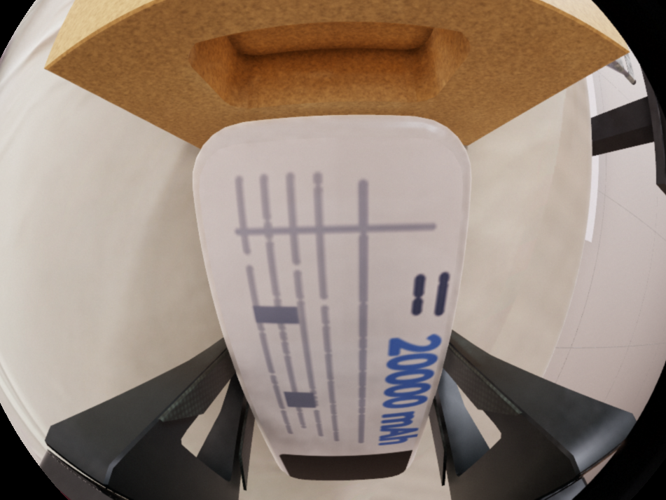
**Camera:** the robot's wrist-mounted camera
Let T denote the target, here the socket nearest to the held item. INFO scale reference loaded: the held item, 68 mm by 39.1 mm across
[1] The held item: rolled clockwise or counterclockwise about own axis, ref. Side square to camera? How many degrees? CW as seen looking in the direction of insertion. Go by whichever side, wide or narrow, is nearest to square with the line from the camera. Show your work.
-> Across its leading end, its midline runs from (236, 128) to (425, 122)
Square to the camera, that would run from (235, 128) to (424, 122)
So it's rolled about 2° counterclockwise
So: 2 degrees counterclockwise
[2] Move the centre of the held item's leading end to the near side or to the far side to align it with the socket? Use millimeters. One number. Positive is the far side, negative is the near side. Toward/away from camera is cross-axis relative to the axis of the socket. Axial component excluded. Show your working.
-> Leading end at (330, 121), socket at (329, 70)
Gap along the axis ≈ 14.0 mm
Pushed straight in, it lands at (329, 76)
Its miss has a component of 5.9 px to the far side
Scale that way ≈ 1.81 px/mm
Offset = 5.9 / 1.81 = 3.3 mm
So: -3.3
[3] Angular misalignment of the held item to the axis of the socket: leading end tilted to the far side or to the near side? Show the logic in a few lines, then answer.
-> If it were straight, the held item would be seen about 68° from end-on
It's seen about 83° from end-on
Its back end leans 83 - 68 = 15° to the far side, so its leading end points to the near side
So: near side
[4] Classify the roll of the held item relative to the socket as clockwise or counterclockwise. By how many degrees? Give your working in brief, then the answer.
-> Across its leading end, its midline runs from (236, 128) to (425, 122)
Matched to the socket, that would run from (236, 128) to (425, 122)
So it's rolled about 0°
So: 0 degrees
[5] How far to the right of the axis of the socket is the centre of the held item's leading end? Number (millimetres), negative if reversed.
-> 0.0
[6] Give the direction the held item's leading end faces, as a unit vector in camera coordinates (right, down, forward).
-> [-0.02, -0.96, -0.28]
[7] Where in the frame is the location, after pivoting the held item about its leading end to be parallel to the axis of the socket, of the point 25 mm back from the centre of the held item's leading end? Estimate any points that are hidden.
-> (332, 214)
